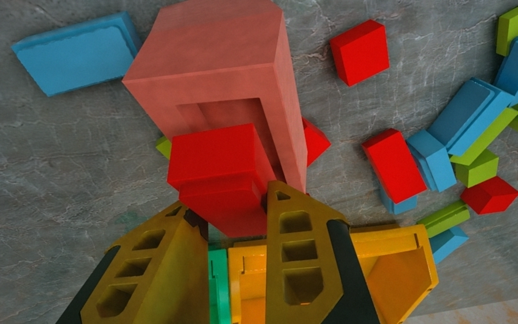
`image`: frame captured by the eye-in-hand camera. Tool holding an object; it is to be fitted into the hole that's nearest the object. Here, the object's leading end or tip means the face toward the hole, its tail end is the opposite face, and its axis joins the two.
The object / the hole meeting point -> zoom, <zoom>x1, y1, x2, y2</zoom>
<zoom>100, 0, 360, 260</zoom>
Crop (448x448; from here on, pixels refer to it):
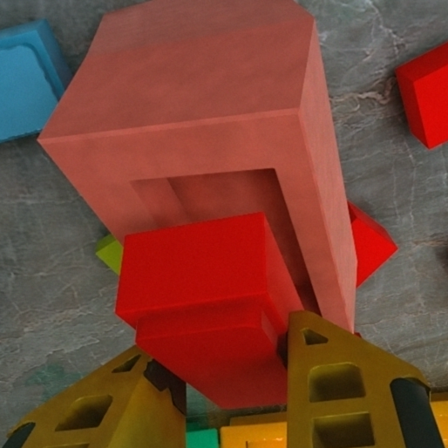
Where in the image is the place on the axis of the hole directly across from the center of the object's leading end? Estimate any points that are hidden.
(234, 296)
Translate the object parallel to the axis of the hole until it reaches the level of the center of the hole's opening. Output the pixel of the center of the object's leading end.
(243, 254)
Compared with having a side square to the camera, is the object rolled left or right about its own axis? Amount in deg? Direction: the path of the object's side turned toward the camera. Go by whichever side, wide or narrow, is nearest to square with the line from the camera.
17° left
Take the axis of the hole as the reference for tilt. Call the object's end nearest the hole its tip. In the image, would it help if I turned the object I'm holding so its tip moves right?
Yes
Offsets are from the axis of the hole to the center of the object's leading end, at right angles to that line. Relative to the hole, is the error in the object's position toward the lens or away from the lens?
Toward the lens
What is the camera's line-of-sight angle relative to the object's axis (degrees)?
62
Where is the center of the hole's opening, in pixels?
(241, 261)
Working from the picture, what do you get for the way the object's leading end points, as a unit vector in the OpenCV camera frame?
[-0.04, -0.87, 0.49]
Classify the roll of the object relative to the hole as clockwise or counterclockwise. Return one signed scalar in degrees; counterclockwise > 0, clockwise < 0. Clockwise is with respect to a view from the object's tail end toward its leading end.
-1
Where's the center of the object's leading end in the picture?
(235, 289)
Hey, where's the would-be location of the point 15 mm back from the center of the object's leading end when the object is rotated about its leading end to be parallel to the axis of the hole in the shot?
(225, 339)
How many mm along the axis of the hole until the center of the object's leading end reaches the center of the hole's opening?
12.0 mm
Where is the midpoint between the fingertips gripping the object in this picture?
(232, 310)
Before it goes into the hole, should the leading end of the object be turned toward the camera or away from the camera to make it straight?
away
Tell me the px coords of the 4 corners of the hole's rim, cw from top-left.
(127, 180), (274, 167), (323, 320), (220, 320)
